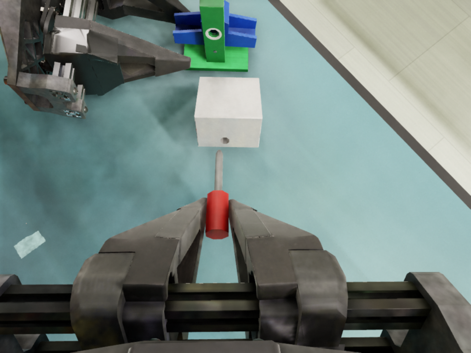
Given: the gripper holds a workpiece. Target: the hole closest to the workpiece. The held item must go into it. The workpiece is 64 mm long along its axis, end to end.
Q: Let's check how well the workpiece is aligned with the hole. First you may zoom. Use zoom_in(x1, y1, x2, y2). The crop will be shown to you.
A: zoom_in(170, 110, 270, 210)
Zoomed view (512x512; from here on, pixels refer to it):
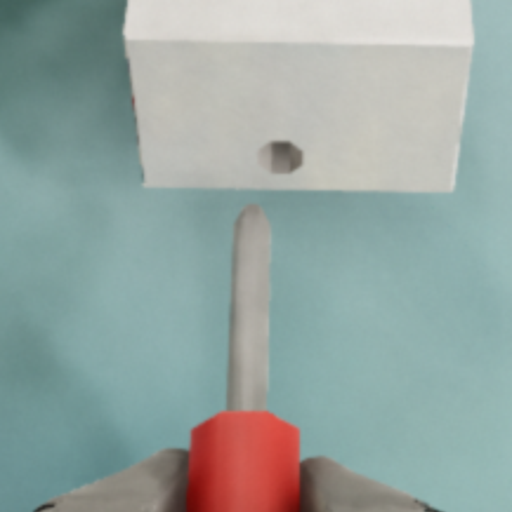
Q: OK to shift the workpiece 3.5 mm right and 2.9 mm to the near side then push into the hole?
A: Yes. It's already straight, so go ahead.
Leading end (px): (252, 208)
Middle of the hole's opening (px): (280, 157)
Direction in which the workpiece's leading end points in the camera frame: [-0.02, -0.80, 0.60]
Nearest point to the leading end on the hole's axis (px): (278, 195)
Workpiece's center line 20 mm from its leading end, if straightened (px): (246, 323)
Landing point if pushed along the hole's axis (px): (254, 170)
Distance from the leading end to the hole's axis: 4.6 mm
